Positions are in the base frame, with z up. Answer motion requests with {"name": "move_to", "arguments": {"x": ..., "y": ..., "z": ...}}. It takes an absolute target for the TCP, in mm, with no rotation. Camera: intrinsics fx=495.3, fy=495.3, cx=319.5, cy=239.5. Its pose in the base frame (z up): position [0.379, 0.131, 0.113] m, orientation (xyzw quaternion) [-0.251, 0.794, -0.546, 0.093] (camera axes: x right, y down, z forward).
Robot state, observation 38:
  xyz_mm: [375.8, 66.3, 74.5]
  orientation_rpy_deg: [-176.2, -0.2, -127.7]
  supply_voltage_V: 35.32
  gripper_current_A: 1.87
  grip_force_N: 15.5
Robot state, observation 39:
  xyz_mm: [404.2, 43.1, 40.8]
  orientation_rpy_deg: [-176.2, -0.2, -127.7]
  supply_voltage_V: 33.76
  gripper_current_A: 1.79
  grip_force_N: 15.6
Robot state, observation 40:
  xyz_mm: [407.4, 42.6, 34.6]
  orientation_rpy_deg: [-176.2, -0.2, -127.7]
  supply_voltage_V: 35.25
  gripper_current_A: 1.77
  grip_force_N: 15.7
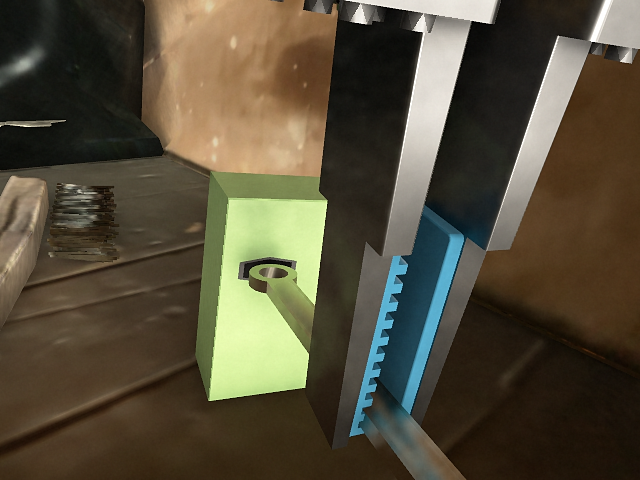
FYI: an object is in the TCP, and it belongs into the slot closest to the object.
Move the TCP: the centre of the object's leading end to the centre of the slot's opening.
{"name": "move_to", "arguments": {"x": 413.0, "y": 33.0, "z": 29.0}}

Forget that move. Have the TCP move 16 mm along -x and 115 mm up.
{"name": "move_to", "arguments": {"x": 391.4, "y": 42.6, "z": 149.6}}
